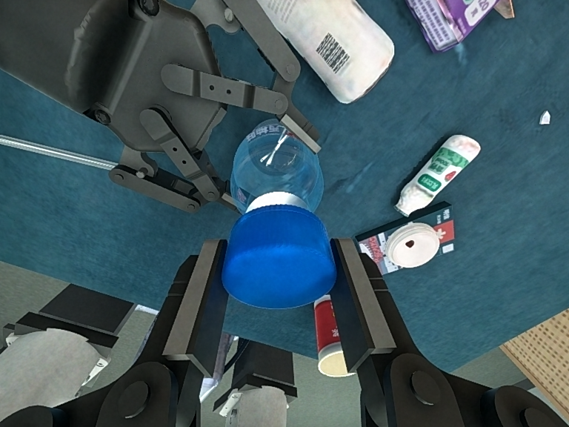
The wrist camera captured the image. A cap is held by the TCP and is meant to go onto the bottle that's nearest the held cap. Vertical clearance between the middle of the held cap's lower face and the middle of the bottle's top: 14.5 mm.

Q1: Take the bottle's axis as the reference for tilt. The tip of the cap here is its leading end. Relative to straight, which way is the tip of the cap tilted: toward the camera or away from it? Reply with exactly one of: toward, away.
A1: toward

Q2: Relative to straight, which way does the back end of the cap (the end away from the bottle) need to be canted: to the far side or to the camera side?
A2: Camera side

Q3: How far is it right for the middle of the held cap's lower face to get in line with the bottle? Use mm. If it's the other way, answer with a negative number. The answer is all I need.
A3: 0.1

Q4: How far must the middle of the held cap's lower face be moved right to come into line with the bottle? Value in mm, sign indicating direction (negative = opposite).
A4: 0.1

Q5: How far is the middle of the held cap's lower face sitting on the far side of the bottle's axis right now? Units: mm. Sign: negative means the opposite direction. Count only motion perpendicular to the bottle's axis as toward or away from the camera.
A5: -0.2

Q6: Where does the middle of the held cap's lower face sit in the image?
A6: x=278, y=241

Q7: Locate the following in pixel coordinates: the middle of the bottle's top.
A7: x=278, y=223

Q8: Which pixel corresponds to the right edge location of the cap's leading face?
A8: x=326, y=239

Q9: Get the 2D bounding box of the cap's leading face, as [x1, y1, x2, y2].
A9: [229, 203, 327, 268]

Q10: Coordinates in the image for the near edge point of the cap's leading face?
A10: x=277, y=203

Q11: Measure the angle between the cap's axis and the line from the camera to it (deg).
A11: 49

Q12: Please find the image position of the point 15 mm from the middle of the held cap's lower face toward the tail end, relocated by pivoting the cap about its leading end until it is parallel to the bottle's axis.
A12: x=279, y=266

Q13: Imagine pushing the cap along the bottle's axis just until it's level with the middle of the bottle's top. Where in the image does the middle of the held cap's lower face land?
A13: x=278, y=223

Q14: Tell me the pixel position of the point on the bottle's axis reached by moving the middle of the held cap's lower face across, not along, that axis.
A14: x=279, y=241
